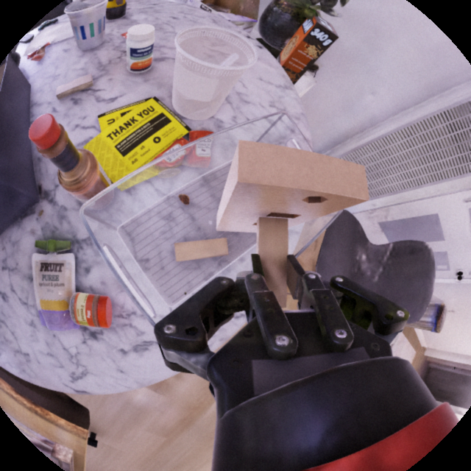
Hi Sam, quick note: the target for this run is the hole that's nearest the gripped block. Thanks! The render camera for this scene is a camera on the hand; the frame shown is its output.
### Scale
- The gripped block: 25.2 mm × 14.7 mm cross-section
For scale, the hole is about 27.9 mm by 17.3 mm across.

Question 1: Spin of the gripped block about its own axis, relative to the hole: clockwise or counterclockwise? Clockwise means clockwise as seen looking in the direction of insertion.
counterclockwise
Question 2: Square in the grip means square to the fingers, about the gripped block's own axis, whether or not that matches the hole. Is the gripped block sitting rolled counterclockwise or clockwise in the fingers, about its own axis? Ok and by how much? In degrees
1° clockwise
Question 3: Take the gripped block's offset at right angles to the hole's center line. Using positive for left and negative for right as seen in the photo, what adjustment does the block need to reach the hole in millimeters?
-10 mm
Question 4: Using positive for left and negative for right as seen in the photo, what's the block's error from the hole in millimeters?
+10 mm
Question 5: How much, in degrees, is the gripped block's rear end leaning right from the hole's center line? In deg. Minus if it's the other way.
0
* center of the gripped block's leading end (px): (272, 219)
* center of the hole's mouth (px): (283, 215)
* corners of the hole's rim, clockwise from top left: (265, 216), (271, 212), (302, 214), (293, 218)
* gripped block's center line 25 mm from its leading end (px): (271, 248)
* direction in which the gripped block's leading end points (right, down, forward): [0.03, -0.99, 0.14]
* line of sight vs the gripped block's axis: 77°
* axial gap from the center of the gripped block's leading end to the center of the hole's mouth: 4 mm
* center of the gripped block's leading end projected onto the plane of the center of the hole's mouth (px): (272, 215)
